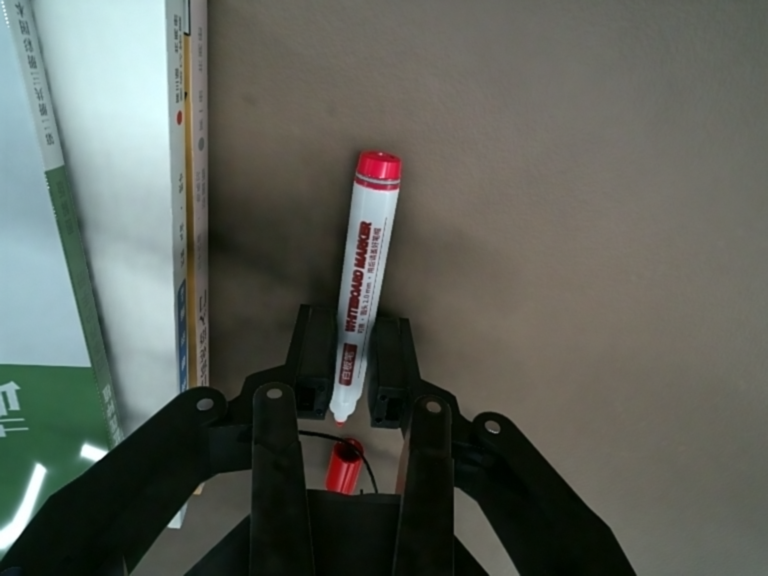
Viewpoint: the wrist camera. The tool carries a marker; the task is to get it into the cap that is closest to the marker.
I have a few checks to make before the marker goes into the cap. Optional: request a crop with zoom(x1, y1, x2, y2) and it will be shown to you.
zoom(270, 380, 390, 500)
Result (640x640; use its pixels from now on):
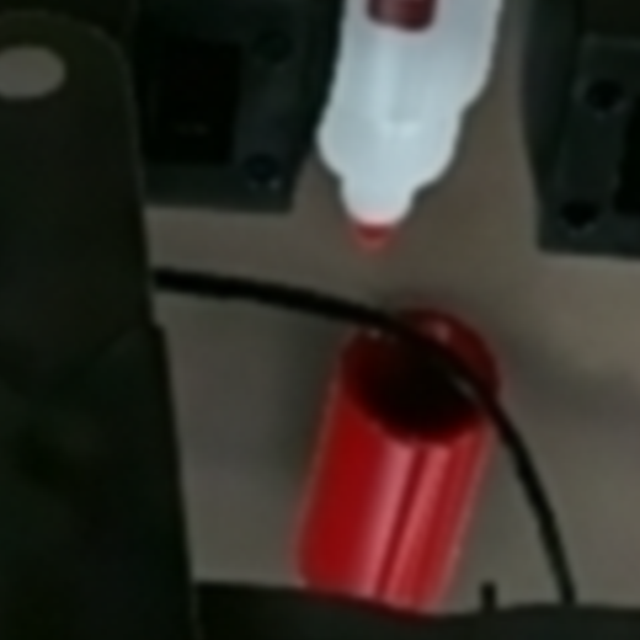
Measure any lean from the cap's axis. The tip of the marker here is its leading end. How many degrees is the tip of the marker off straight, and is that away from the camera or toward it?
2.0°, away from the camera
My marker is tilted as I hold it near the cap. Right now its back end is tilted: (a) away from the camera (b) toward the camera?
b
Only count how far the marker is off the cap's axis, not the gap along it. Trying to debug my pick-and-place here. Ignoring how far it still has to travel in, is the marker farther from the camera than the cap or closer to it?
Farther
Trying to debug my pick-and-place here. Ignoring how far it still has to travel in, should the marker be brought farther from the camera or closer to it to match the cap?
Closer
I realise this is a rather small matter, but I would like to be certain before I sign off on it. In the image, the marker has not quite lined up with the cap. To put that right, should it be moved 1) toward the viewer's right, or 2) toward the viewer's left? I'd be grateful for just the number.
1
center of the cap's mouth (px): (421, 373)
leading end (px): (370, 240)
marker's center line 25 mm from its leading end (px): (399, 53)
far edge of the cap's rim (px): (434, 319)
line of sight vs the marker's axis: 41.0 degrees
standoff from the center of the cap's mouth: 15 mm
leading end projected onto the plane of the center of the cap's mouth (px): (345, 344)
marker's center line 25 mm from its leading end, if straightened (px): (416, 50)
